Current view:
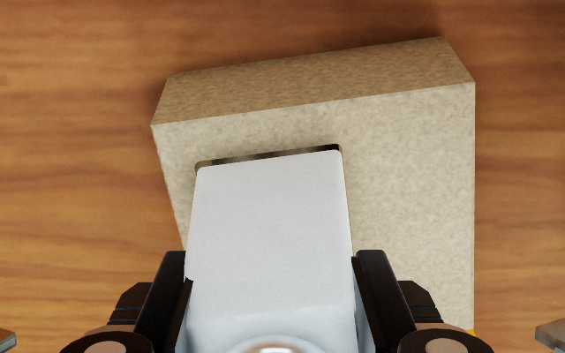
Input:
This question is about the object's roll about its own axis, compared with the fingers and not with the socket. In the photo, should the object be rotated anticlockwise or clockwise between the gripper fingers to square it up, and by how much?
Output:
It should be rotated 8° clockwise between the fingers.
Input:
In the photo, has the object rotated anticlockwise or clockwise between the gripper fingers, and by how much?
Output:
It has rotated 8° anticlockwise between the fingers.
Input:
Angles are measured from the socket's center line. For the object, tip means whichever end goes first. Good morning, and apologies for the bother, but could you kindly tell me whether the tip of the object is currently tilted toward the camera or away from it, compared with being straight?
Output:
Away
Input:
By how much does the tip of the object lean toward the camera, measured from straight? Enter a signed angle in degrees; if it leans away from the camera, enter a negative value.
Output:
-7°
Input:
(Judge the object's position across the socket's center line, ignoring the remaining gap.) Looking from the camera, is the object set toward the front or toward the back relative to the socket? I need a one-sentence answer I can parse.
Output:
It is set toward the front.
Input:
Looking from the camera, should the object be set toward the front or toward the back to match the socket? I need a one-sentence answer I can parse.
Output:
It should be set toward the back.
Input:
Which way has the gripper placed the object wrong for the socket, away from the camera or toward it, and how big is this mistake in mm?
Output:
Toward the camera, 2 mm.
